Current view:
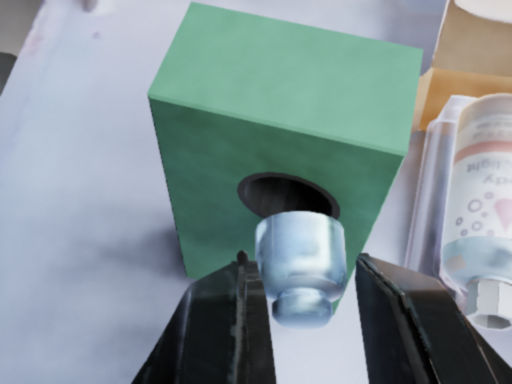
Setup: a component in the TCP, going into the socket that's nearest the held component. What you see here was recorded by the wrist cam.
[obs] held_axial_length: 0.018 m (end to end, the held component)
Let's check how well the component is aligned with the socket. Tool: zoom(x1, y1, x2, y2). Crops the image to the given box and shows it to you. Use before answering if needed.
zoom(170, 100, 440, 370)
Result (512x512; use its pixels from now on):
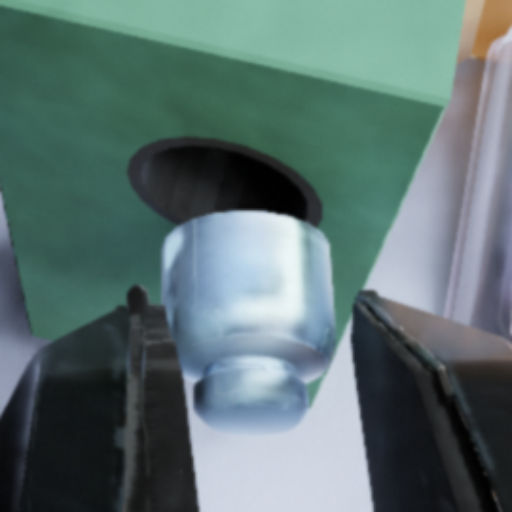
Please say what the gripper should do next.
Tilt the component's rear end 14.3 degrees to the left and 2.0 degrees further from the camera, pivoting on its leading end. Shift the component 3.8 mm to the left and 3.7 mm further from the camera. Then push it straight in.
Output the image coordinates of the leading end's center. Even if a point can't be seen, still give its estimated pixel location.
[245, 249]
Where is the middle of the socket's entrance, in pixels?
[223, 194]
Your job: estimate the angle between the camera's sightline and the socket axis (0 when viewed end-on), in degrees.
60.1
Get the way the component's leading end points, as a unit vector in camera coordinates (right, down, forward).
[0.01, -0.85, 0.53]
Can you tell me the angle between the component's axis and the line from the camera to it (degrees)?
61.9
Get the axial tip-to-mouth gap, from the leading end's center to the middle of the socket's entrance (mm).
7.8
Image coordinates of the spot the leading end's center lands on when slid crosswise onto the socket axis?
[206, 255]
